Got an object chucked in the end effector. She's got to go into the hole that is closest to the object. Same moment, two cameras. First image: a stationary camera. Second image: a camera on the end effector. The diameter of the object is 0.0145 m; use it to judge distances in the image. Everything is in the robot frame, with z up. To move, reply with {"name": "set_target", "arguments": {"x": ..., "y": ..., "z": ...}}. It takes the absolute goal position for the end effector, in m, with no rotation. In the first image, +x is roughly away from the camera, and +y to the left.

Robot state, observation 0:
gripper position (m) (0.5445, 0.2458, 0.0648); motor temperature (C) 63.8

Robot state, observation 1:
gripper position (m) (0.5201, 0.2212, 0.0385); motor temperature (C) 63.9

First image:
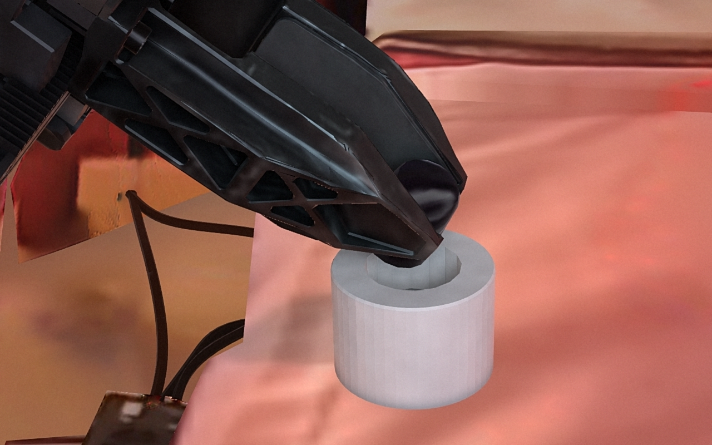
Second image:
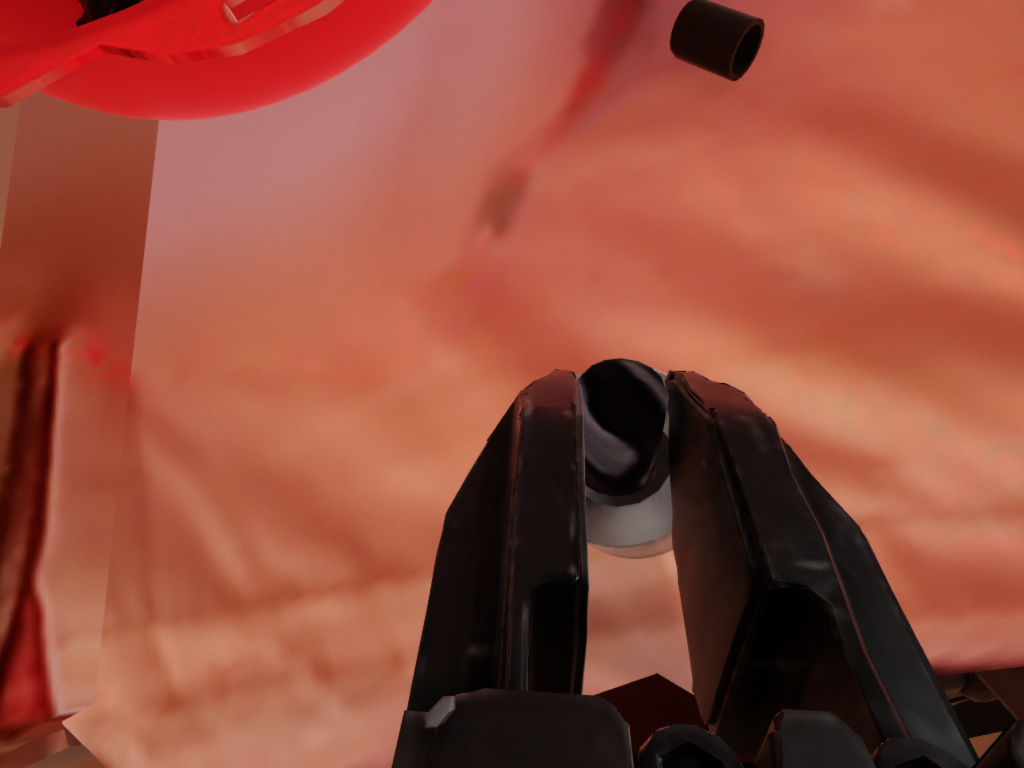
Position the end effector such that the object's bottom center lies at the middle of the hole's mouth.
{"name": "set_target", "arguments": {"x": 0.5188, "y": 0.2181, "z": 0.0330}}

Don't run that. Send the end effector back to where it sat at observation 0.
{"name": "set_target", "arguments": {"x": 0.5445, "y": 0.2458, "z": 0.0648}}
